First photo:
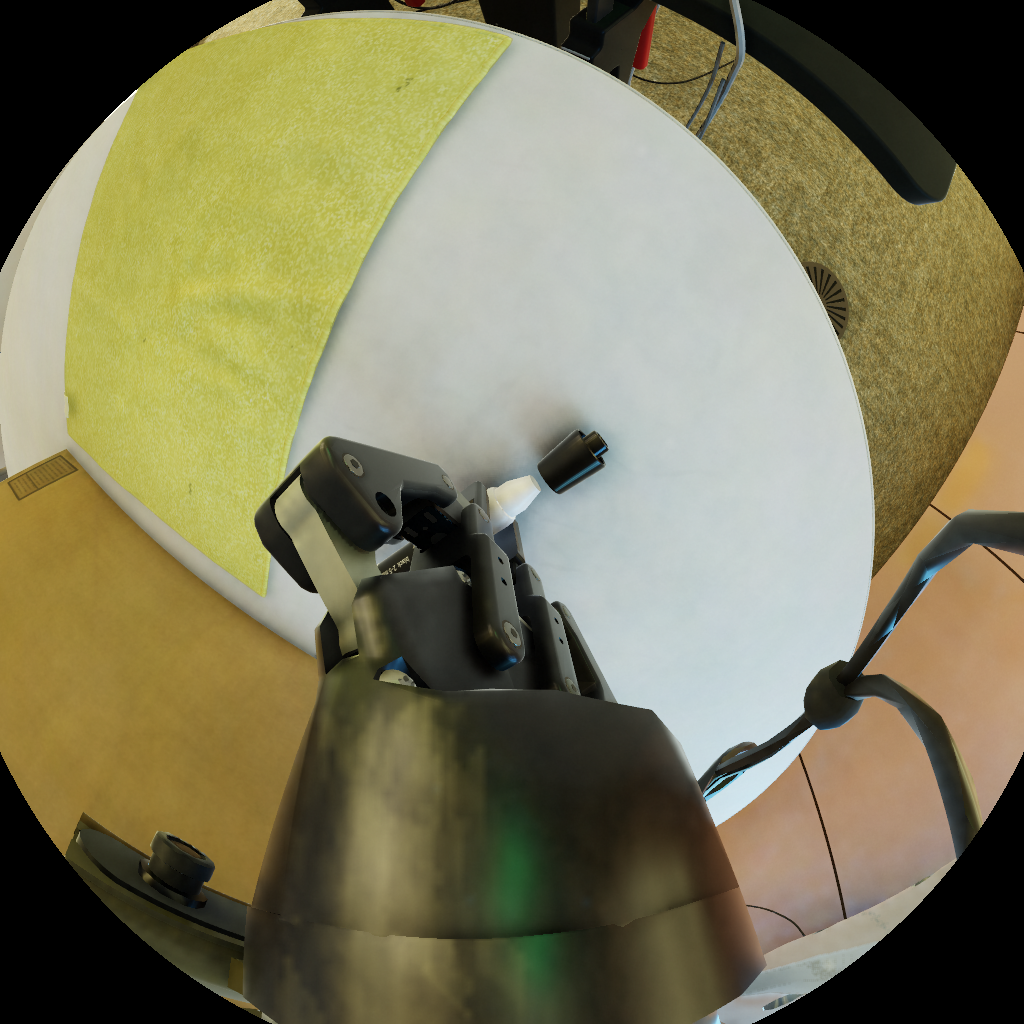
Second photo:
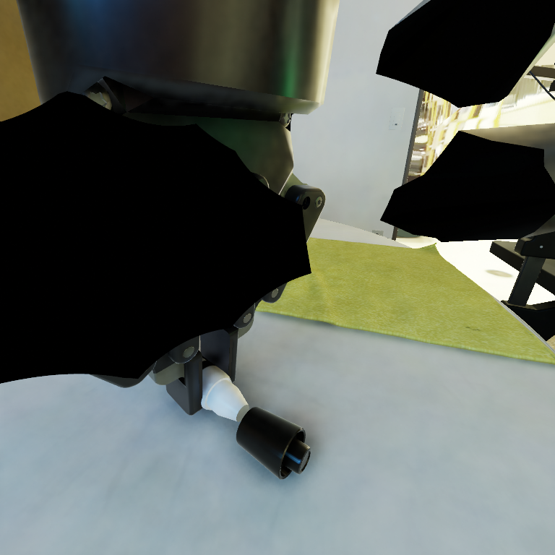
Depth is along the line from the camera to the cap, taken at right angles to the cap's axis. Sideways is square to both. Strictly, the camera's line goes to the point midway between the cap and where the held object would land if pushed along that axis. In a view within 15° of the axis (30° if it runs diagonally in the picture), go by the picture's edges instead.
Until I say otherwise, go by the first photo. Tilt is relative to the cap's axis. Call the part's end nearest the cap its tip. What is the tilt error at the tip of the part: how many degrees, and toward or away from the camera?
4° away from the camera

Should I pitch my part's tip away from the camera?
No.

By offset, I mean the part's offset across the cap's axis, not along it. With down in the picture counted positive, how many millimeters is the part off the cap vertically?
-2.1 mm

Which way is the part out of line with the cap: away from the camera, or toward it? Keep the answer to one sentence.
It is out of line toward the camera.

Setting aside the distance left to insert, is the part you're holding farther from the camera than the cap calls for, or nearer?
Nearer

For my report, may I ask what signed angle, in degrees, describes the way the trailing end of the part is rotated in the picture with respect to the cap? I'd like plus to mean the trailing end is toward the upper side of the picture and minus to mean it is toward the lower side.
+4°

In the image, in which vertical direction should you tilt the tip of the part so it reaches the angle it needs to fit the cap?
Up
